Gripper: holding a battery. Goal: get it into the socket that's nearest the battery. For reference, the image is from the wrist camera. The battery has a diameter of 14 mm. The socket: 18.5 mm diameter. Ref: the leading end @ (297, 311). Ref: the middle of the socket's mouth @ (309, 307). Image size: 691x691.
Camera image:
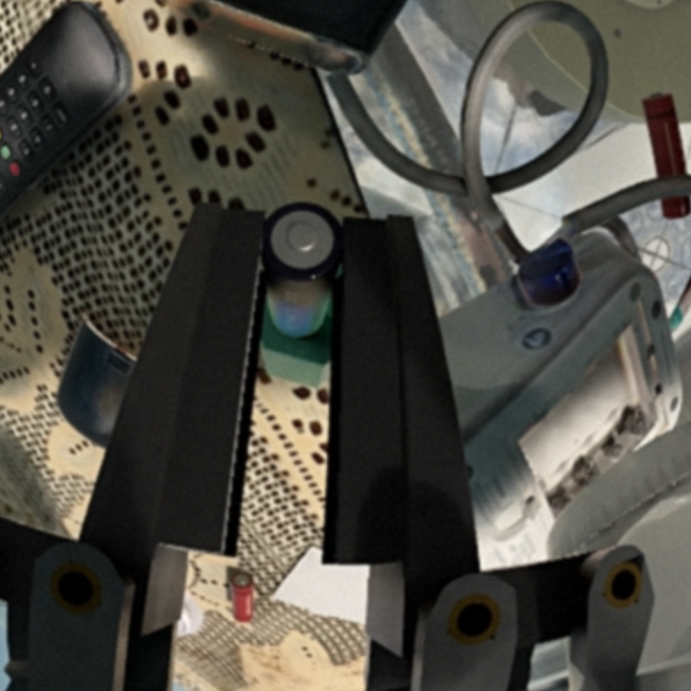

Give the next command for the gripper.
Swing the battery's rear end 7° away from the camera, pivoting on its leading end. Move the battery 3 mm right and 2 mm away from the camera. Then slide it straight in.

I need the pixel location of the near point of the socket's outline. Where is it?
(306, 340)

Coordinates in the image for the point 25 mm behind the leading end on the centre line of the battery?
(299, 282)

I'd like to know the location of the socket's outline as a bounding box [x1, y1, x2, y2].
[274, 275, 343, 340]

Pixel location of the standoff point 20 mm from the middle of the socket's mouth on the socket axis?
(312, 275)

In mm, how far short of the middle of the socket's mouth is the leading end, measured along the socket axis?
1 mm

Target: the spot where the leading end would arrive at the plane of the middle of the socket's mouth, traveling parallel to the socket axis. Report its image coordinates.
(297, 313)

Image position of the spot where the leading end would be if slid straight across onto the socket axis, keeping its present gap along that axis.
(309, 305)
